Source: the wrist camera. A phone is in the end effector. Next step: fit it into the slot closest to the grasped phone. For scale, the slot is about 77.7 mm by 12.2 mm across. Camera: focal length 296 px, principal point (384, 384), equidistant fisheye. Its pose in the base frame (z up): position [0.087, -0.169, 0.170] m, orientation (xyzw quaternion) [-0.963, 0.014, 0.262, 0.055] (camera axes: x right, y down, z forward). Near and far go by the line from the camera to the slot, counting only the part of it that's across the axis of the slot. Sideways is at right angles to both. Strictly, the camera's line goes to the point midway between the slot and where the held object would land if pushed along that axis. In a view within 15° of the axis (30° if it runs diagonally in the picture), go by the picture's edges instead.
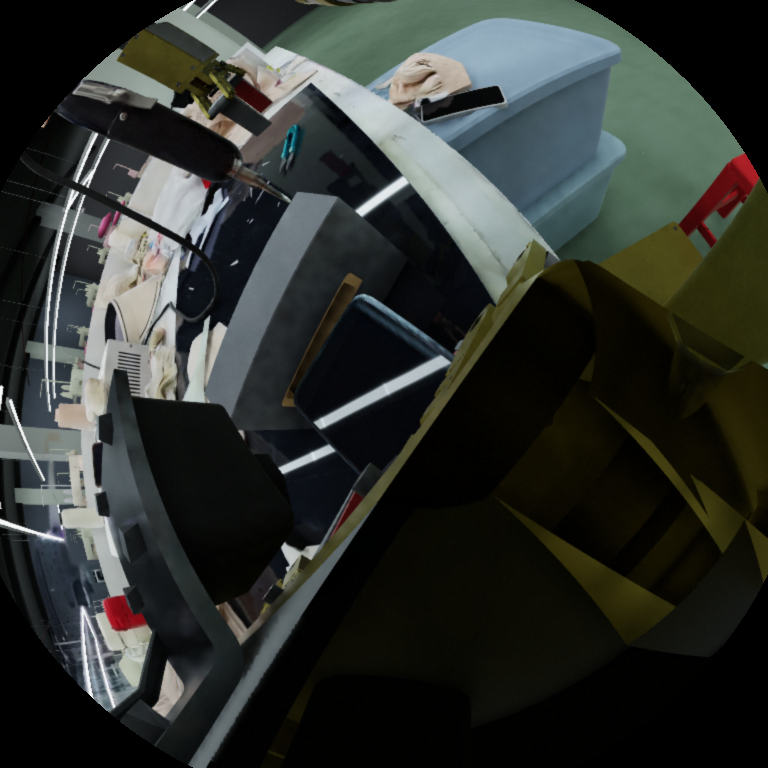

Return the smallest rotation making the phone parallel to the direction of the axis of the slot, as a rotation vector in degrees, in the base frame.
[-2, -3, 4]
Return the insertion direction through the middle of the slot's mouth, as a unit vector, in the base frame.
[-0.82, 0.57, 0.00]
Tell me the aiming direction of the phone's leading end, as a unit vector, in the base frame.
[-0.77, 0.63, 0.06]
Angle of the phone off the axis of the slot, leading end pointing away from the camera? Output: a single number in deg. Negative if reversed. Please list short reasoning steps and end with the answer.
If it were straight, the phone would be seen about 48° from end-on
It's seen about 53° from end-on
Its rear end leans 53 - 48 = 5° away from the camera, so its leading end points towards the camera
So: -5
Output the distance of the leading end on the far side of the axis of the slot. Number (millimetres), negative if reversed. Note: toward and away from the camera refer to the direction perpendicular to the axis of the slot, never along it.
-0.8
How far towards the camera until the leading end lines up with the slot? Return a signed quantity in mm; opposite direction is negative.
-0.8
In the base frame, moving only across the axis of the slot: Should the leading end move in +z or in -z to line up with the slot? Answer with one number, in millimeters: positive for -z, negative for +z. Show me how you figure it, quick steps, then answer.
Move down in the image ≈ 0.1 mm, along [-0.55, -0.80, 0.25]
Move away from the camera ≈ 0.8 mm, along [-0.14, -0.20, -0.97]
z: 0.1 × 0.25 + 0.8 × -0.97 = -0.8 mm
So: 0.8
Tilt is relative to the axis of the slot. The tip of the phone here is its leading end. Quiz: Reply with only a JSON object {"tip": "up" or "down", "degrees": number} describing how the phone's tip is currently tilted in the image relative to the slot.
{"tip": "up", "degrees": 3}
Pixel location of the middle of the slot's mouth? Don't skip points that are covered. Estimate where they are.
(319, 343)
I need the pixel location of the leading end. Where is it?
(325, 348)
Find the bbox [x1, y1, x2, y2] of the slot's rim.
[284, 281, 357, 399]
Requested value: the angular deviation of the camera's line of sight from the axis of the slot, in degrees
47°
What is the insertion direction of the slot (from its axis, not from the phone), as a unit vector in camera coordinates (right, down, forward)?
[-0.71, -0.52, 0.48]
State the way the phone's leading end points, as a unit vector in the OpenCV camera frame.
[-0.70, -0.59, 0.41]
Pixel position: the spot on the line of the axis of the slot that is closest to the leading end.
(326, 349)
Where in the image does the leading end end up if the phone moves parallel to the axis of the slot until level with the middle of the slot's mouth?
(318, 342)
